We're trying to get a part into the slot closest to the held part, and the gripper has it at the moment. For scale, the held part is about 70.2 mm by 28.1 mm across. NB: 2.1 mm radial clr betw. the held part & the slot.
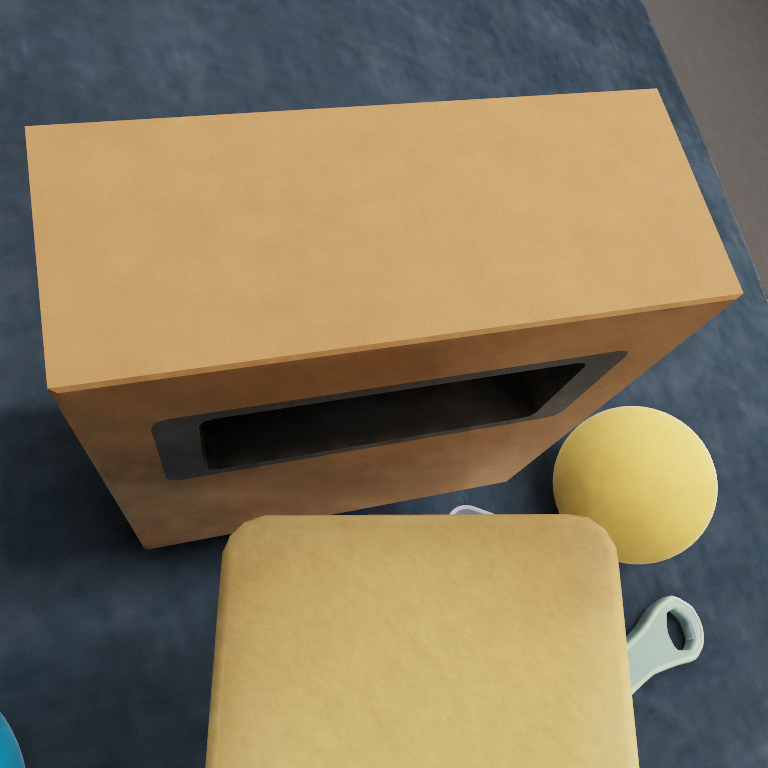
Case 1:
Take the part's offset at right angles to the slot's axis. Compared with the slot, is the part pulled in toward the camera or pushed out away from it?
Pushed out
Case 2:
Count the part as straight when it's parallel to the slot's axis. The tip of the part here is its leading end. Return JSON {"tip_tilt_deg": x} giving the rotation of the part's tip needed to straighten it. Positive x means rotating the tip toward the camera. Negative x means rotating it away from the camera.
{"tip_tilt_deg": 2.4}
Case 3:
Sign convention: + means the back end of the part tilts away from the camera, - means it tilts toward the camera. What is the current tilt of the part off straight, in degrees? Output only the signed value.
-2.4
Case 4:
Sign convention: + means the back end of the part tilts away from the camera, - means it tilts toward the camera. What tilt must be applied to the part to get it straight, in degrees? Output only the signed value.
+2.4
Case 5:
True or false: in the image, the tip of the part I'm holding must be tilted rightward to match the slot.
False
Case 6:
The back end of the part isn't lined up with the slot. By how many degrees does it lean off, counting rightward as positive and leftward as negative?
-12.9°
